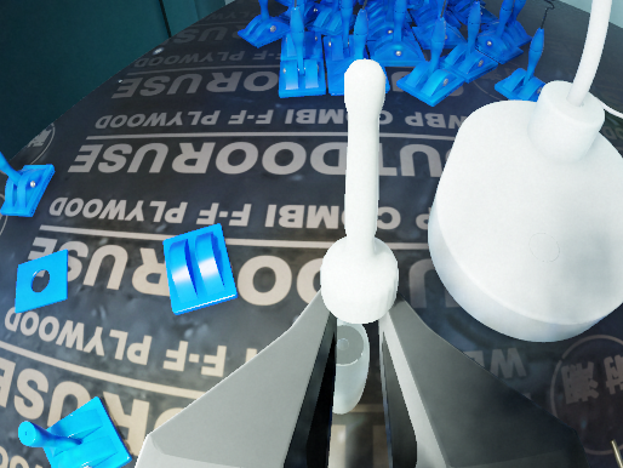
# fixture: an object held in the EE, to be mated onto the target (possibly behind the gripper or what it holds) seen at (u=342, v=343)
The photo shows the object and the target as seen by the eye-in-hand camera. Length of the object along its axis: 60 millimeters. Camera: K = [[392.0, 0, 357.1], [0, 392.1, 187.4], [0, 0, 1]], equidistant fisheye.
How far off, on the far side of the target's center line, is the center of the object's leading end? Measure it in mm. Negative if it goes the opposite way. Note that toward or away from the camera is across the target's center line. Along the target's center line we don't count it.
3.3
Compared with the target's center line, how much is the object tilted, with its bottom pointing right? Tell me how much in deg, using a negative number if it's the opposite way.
0.9
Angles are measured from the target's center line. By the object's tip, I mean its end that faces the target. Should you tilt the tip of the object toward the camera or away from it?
away
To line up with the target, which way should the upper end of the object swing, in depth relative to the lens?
Toward the lens
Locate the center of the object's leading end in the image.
(359, 289)
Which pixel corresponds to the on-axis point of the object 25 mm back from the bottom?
(360, 230)
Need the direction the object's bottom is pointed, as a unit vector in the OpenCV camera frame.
[-0.01, 0.65, 0.76]
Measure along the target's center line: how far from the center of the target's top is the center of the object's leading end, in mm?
35.1 mm
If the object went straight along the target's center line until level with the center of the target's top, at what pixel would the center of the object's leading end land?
(355, 333)
